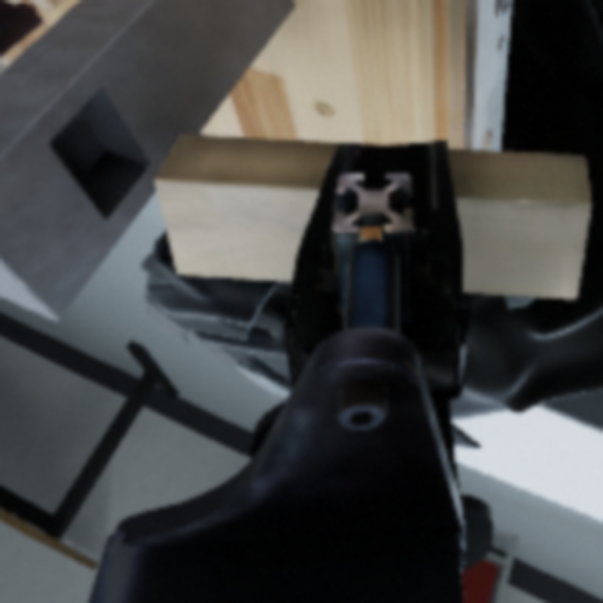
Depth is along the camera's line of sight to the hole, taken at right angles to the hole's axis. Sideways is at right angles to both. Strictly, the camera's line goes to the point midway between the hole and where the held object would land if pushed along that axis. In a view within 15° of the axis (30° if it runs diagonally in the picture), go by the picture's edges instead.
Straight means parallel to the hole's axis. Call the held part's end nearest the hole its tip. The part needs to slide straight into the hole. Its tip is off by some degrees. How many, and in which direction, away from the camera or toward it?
10.6 degrees, toward the camera.
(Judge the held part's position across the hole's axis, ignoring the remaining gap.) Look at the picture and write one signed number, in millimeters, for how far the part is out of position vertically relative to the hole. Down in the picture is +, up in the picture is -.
+4.8 mm
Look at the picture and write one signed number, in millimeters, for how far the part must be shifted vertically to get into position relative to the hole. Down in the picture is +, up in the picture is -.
-4.8 mm
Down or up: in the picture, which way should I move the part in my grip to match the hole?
up
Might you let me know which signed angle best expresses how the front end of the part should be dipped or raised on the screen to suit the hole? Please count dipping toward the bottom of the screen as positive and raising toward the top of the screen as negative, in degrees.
-12.7°
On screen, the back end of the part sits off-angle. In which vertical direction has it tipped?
Up
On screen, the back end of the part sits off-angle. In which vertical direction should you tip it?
Down
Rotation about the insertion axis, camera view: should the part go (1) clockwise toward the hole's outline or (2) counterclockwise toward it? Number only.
2
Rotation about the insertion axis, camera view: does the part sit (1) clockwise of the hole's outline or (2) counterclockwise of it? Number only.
1
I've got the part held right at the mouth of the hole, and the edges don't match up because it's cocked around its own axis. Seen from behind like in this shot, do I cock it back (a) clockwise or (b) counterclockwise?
b
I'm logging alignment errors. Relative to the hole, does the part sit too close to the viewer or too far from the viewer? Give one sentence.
It sits too far from the viewer.
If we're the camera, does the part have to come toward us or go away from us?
toward us
